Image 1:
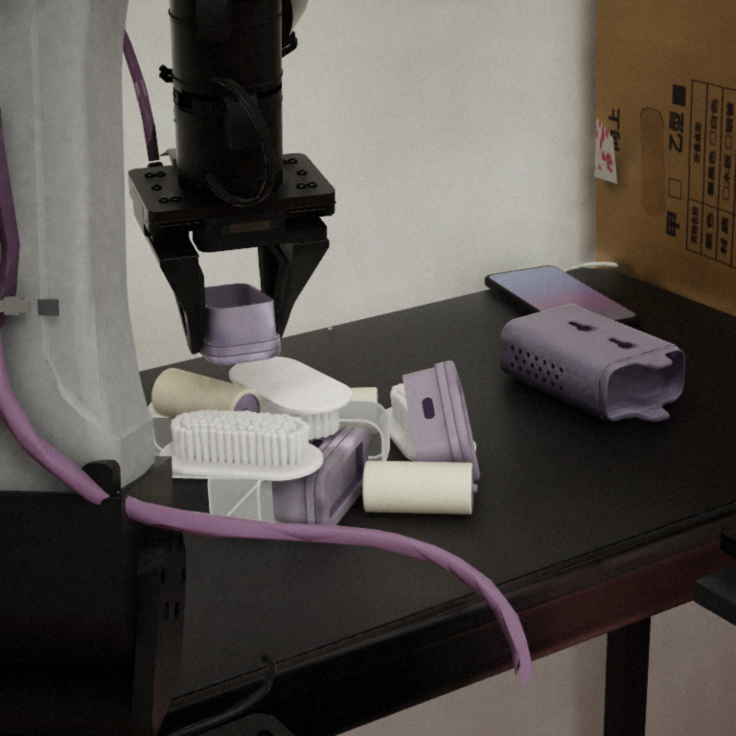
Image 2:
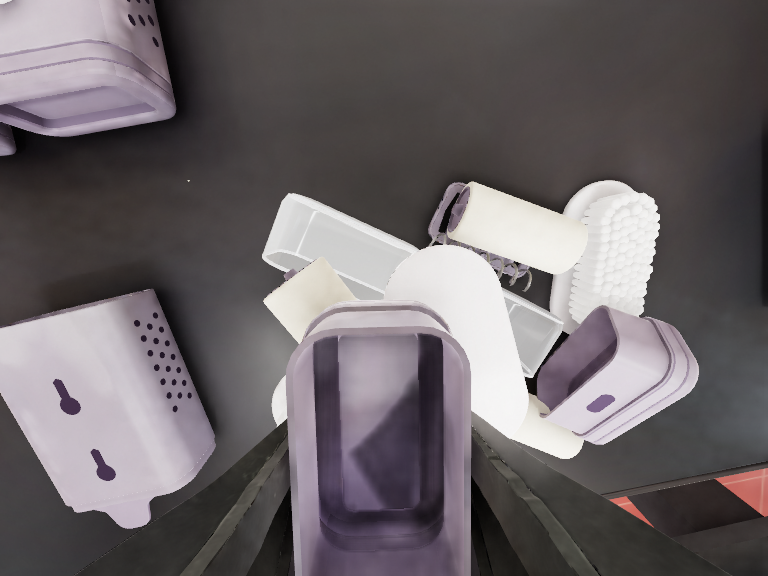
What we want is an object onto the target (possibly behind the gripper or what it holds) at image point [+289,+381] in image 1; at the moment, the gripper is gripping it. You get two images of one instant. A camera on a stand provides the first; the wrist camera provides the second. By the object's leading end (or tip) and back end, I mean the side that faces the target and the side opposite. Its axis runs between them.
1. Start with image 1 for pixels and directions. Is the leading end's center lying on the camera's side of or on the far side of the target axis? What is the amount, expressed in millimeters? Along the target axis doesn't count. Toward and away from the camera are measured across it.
13 mm to the camera's side

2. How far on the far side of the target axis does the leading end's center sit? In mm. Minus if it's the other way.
-13
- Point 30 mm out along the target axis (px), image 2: (485, 402)

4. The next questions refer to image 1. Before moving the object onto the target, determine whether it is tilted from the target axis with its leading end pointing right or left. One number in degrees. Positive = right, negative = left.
1

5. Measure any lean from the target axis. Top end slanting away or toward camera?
away

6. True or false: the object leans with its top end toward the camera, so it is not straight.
False
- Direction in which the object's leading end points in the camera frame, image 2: [-0.03, -0.08, 1.00]
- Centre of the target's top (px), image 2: (459, 358)
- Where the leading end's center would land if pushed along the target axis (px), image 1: (237, 392)
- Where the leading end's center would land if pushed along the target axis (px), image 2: (379, 371)
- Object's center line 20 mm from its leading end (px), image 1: (231, 315)
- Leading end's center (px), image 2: (379, 413)
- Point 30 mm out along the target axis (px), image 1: (286, 334)
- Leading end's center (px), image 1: (234, 349)
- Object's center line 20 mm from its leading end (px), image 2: (380, 453)

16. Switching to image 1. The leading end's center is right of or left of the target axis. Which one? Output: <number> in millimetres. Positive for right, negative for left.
-31

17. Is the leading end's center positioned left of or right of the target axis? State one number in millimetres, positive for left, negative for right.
31
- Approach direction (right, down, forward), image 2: [-0.02, -0.22, 0.97]

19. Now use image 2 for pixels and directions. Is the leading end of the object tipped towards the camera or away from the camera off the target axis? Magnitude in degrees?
8° away

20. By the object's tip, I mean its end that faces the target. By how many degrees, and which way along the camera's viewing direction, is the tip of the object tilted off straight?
8° away from the camera
